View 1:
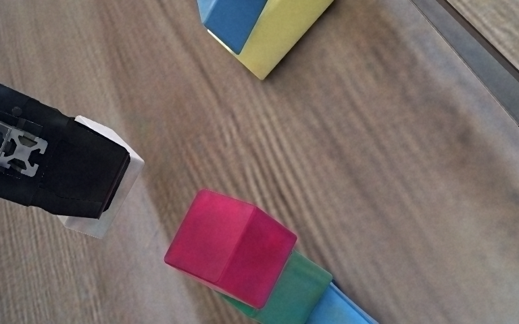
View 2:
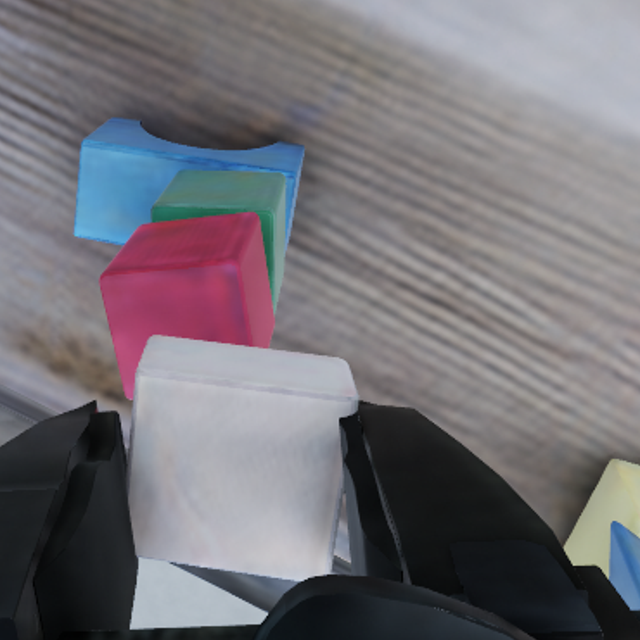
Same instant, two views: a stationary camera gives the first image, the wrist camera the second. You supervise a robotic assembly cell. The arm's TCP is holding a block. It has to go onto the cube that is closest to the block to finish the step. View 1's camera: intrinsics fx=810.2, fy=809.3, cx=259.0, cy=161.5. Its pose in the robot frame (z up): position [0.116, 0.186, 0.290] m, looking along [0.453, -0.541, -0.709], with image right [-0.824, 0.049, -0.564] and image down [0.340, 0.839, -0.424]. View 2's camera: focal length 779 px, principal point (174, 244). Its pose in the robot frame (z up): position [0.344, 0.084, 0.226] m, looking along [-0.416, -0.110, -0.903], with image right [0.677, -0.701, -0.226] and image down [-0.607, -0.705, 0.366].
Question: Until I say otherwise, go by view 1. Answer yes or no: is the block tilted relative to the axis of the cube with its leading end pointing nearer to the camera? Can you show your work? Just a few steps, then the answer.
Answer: If it were straight, the block would be seen about 53° from end-on
It's seen about 61° from end-on
Its rear end leans 61 - 53 = 8° further from the camera, so its leading end points nearer to the camera
Answer: Yes

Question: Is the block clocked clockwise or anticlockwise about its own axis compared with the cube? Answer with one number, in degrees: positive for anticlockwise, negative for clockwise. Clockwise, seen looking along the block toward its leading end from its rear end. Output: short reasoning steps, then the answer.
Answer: Across its leading end, its midline runs from (88, 220) to (129, 145)
Matched to the cube, that would run from (92, 224) to (124, 142)
So it's rolled about 15° clockwise
Answer: -15

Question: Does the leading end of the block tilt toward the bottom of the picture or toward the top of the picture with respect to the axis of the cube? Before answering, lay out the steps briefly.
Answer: Leading end at (108, 183)
10 mm back along its center line: (83, 173)
If it were straight, that would be at (87, 170)
The difference has a component of 4.6 px toward the bottom of the picture
At about 3.09 px/mm, that's 4.6 / 3.09 = 1.5 mm
Its rear end leans asin(1.5 / 10) = 9° that way, so its leading end points toward the top of the picture
Answer: Up

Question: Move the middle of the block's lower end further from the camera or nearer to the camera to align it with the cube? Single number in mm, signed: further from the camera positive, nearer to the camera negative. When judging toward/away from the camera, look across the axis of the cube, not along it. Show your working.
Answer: View 1: leading end at (108, 183), cube at (206, 233)
View 2: leading end at (236, 431), cube at (177, 335)
Let g be the gap along the axis, d the offset away from view 1's camera, and s the offset downward in view 1
s ≈ 2.0 mm
In view 1 it looks 36.7 mm out along the axis: 0.71 g + 0.71 d = 36.7
In view 2 it looks 9.5 mm out along the axis: 0.52 g - 0.39 d - 0.76 s = 9.5
Solving: g = 34.3 mm, d = 17.4 mm
Answer: -17.4
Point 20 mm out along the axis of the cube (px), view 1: (169, 211)
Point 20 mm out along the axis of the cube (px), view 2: (153, 387)
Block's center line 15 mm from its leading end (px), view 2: (234, 480)
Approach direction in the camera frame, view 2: [0.23, -0.37, 0.90]
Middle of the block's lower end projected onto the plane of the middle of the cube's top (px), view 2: (263, 329)
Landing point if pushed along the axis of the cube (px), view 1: (174, 221)

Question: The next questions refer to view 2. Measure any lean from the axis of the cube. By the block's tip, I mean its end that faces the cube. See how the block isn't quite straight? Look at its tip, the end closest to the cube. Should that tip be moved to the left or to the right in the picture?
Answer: Right

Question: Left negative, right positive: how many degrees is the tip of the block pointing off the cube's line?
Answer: -4°
